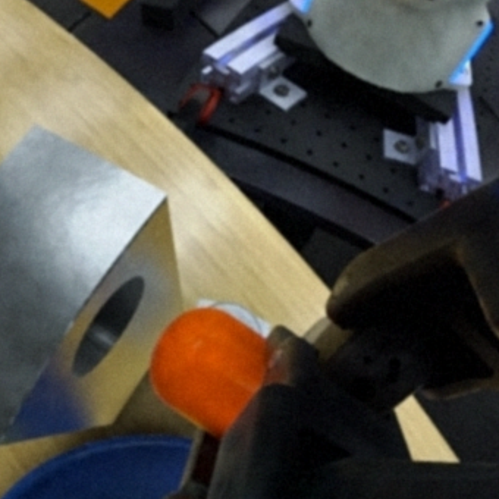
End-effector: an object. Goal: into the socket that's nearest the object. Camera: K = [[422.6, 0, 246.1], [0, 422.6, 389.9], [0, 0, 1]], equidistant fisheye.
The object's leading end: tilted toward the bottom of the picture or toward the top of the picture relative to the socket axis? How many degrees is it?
0°
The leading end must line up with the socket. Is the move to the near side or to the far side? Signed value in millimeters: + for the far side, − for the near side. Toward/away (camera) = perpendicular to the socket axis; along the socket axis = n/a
2.1
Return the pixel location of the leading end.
[162, 335]
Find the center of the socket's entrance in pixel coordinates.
[109, 327]
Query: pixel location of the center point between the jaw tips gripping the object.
[261, 395]
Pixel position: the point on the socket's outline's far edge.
[122, 334]
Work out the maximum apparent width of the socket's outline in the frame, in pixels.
120 px
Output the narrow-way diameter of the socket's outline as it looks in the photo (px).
33 px
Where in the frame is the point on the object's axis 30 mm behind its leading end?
[247, 392]
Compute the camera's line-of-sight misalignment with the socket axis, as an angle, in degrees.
74°
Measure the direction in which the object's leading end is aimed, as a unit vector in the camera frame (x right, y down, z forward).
[-0.83, -0.56, -0.10]
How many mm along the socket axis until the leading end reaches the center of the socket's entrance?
15.2 mm
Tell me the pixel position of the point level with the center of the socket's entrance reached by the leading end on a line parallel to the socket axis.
[120, 307]
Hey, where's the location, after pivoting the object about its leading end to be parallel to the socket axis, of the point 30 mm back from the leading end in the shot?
[247, 392]
